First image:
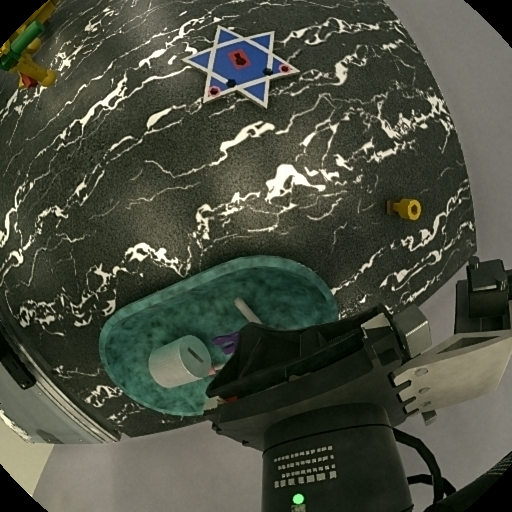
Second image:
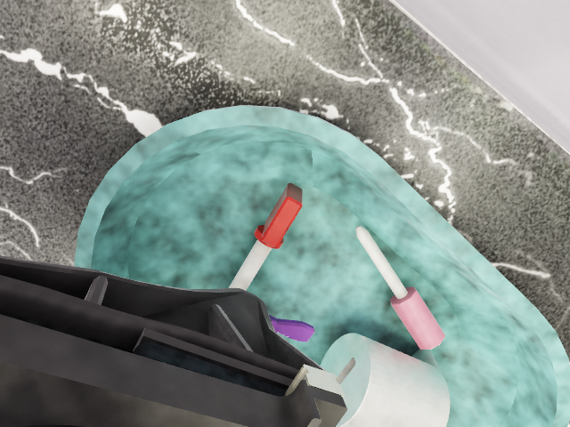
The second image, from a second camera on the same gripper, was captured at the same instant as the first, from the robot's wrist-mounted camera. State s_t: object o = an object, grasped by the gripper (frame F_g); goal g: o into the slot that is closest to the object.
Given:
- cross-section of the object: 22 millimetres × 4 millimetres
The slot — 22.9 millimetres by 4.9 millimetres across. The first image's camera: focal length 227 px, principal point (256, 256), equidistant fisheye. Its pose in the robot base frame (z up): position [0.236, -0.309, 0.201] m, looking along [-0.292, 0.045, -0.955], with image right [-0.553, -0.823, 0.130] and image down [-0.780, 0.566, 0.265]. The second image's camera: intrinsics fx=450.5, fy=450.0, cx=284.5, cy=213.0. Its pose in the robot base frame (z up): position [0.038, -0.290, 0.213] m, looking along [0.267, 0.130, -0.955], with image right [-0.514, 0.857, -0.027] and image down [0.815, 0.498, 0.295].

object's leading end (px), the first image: (218, 347)
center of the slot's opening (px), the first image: (196, 356)
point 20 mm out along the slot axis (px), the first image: (212, 349)
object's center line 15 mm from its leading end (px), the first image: (232, 341)
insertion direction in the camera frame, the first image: [-0.83, 0.50, 0.24]
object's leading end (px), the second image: (302, 347)
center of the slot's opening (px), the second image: (340, 378)
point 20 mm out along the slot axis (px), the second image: (304, 364)
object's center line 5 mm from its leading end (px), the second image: (292, 343)
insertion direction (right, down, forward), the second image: [0.84, 0.43, 0.33]
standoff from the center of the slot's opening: 22.6 mm
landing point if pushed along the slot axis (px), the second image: (342, 363)
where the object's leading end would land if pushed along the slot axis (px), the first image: (200, 354)

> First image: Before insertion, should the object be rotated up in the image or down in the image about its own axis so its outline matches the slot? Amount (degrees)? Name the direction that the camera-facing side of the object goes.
up, 3 degrees

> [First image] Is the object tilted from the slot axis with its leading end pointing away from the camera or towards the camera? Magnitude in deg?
towards, 2 degrees

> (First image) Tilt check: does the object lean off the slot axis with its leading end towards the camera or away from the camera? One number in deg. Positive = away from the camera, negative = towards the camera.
-2

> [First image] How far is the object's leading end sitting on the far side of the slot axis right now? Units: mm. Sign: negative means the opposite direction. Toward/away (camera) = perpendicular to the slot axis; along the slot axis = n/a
+6.7

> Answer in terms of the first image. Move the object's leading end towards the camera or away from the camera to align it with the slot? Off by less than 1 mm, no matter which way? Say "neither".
towards
